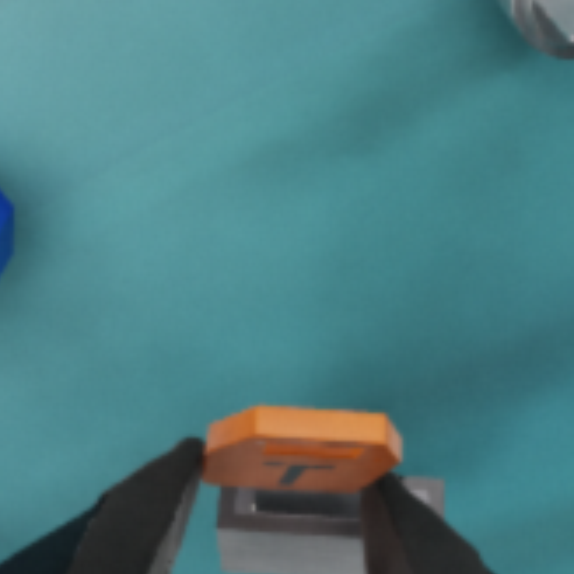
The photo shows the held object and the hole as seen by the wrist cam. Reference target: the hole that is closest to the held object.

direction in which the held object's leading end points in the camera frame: [-0.15, 0.32, 0.93]

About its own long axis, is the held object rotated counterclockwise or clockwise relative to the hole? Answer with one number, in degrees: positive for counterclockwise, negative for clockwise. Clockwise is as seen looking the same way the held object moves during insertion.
2
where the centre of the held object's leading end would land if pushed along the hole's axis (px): (278, 485)
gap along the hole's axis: 4.6 mm
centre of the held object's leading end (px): (279, 478)
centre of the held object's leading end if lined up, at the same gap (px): (335, 496)

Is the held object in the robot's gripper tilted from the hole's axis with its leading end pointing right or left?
left

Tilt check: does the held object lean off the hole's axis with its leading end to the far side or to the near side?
far side

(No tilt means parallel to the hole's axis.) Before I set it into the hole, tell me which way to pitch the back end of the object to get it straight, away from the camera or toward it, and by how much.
Away from the camera by 7°

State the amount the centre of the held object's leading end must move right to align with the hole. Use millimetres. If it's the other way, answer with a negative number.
11.3

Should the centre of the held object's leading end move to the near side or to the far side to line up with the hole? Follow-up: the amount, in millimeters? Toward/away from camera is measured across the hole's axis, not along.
near side, 0.7 mm
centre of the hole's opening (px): (333, 502)
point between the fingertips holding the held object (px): (286, 466)

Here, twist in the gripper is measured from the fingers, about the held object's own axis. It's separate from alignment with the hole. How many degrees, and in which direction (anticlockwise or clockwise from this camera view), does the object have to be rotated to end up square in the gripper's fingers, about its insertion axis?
6°, clockwise

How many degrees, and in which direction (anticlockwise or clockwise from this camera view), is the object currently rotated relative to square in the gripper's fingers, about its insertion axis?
6°, anticlockwise
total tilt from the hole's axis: 9°
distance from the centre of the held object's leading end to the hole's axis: 11.4 mm
